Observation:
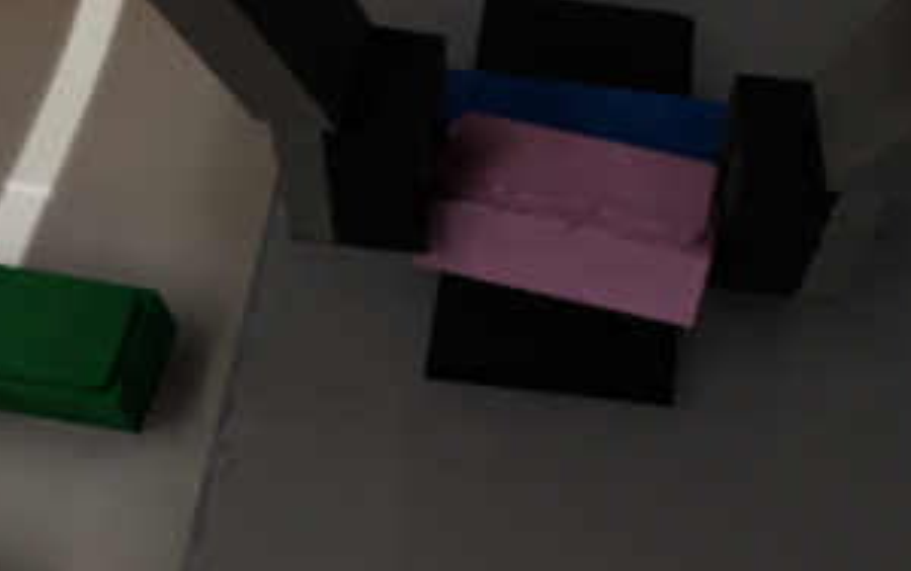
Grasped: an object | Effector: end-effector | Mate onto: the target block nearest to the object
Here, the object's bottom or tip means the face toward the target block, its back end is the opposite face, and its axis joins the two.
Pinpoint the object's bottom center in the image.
[566, 252]
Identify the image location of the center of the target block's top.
[580, 125]
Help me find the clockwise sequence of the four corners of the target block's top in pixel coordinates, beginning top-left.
[409, 60], [757, 104], [755, 193], [392, 148]
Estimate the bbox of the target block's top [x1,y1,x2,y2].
[392, 60, 757, 193]
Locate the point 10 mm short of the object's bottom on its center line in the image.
[576, 180]
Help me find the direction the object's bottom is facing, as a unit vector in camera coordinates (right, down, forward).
[-0.11, 0.67, 0.73]
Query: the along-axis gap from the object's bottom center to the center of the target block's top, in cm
0.40
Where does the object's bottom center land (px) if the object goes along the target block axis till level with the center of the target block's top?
[564, 270]
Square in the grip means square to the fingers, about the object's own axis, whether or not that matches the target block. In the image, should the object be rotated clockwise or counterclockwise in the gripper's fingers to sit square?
counterclockwise
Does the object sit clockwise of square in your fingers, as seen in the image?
Yes
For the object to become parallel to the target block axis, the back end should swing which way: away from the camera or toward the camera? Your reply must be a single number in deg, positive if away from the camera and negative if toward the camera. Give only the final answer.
-20.3
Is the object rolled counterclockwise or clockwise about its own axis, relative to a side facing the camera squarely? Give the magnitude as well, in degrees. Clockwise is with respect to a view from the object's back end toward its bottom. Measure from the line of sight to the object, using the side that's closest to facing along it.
7.0° clockwise
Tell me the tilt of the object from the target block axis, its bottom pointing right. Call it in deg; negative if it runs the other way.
0.0
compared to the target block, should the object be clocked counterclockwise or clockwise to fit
counterclockwise
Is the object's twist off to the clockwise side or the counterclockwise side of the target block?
clockwise
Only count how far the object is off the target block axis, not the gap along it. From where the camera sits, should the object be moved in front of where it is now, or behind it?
behind
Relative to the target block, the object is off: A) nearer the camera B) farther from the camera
A
